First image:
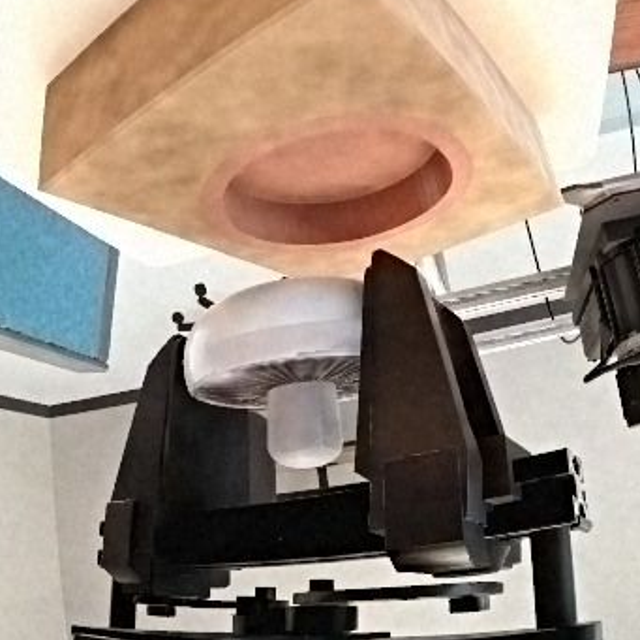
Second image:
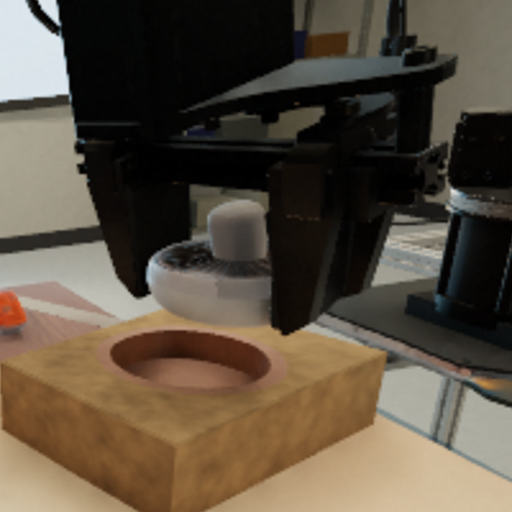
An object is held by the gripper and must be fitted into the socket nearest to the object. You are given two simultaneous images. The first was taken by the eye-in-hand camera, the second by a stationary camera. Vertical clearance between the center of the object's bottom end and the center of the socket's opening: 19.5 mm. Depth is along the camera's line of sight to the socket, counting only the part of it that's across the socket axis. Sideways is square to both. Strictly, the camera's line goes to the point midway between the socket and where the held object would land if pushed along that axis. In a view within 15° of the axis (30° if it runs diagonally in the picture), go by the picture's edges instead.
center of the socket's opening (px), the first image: (339, 195)
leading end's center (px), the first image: (296, 304)
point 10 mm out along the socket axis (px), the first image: (346, 239)
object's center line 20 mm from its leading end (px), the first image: (308, 400)
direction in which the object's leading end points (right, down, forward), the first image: [-0.11, -0.94, 0.33]
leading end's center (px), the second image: (231, 310)
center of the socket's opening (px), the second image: (187, 356)
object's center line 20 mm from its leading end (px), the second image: (236, 245)
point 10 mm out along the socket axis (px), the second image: (189, 327)
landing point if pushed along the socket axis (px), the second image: (224, 370)
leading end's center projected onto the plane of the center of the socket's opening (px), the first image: (285, 219)

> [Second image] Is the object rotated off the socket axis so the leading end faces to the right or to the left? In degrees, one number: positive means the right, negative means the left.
+1

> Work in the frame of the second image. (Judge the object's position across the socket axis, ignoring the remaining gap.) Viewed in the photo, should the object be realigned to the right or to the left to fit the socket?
Left

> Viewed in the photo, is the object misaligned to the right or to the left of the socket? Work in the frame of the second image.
Right

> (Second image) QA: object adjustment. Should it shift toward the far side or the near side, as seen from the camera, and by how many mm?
Far side, 8.5 mm

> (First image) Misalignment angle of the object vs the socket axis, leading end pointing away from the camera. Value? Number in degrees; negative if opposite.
+1
